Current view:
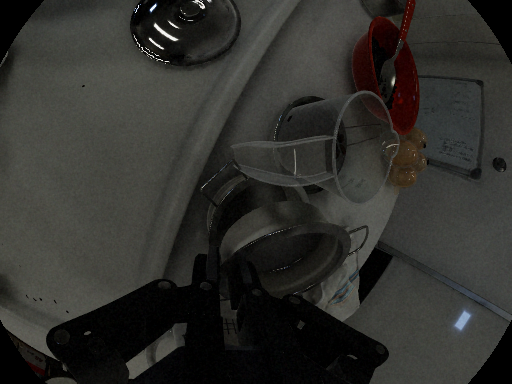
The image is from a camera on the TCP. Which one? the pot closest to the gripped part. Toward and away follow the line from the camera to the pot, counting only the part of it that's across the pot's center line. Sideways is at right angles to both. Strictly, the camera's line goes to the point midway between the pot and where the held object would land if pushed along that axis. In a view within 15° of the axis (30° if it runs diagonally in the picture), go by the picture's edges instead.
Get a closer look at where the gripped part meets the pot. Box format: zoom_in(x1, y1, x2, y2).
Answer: zoom_in(210, 120, 420, 330)
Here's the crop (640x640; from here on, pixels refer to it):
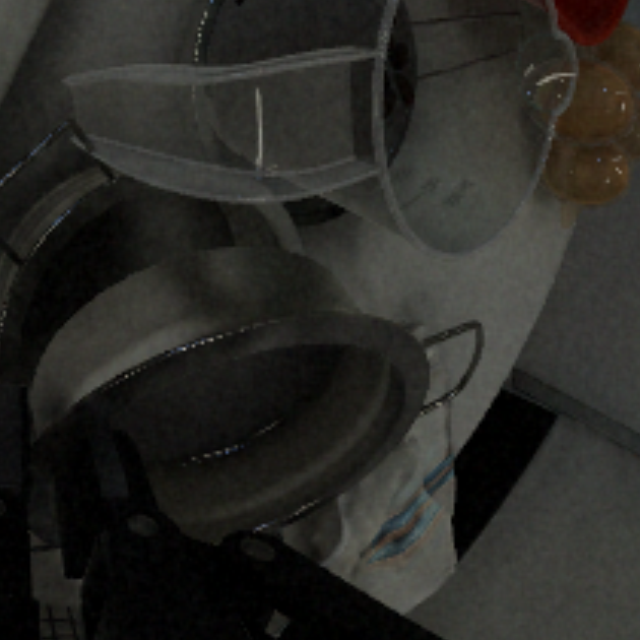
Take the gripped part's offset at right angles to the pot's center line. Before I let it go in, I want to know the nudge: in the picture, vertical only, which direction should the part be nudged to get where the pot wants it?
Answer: Up
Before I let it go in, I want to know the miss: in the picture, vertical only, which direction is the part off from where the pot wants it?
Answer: Down
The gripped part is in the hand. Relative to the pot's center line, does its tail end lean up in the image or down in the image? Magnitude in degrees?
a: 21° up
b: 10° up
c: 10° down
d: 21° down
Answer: d
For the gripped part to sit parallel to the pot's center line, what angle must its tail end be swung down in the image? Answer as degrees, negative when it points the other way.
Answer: -21
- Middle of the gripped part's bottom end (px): (198, 373)
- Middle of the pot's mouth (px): (171, 337)
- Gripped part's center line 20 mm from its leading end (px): (223, 436)
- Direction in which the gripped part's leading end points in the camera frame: [-0.22, -0.58, 0.78]
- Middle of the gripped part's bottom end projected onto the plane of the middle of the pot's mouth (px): (166, 343)
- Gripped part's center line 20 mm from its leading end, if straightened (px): (243, 413)
